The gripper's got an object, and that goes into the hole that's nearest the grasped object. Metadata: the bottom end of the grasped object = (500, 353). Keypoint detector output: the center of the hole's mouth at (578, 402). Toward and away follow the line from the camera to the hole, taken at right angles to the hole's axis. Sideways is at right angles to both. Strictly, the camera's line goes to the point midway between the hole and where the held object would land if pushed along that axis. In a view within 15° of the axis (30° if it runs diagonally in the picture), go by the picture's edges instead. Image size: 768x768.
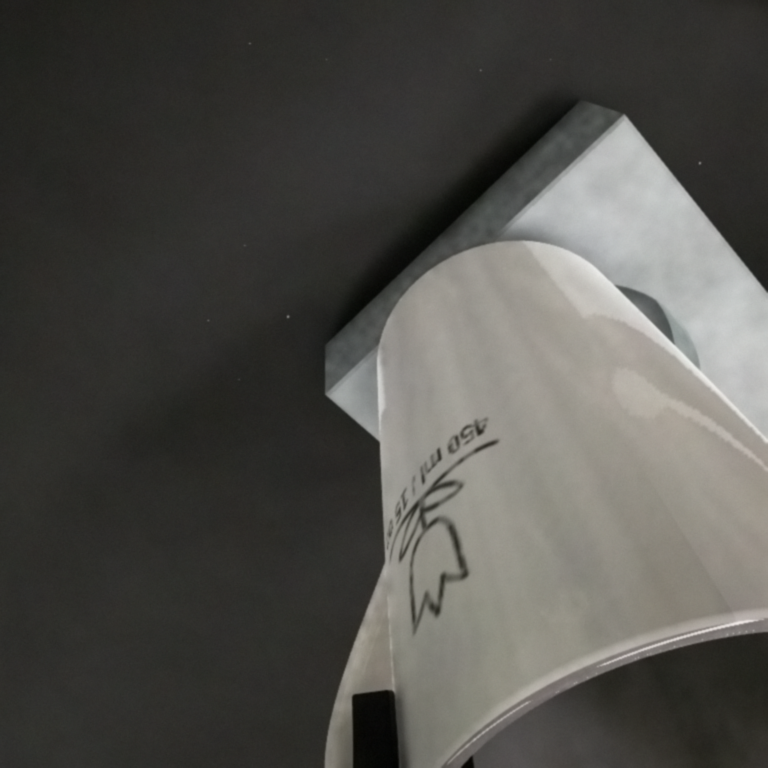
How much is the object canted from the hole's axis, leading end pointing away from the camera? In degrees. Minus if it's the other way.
-9
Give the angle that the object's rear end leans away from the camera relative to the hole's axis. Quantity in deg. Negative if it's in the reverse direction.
9
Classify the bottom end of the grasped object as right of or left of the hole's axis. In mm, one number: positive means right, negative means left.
-12.1
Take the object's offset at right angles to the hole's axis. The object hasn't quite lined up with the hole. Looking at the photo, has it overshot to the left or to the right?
It has overshot to the left.
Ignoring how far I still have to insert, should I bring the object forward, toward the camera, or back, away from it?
I should bring it back.
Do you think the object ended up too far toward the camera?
Yes
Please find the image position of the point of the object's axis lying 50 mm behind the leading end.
(550, 469)
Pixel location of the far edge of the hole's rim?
(629, 490)
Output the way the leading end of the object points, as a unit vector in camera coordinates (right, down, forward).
[-0.11, -0.55, 0.83]
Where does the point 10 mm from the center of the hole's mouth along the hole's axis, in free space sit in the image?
(588, 417)
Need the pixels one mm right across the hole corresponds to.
3.4
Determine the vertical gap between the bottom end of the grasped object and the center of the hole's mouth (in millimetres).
6.3 mm
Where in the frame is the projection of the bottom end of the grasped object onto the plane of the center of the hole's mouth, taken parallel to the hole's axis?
(495, 345)
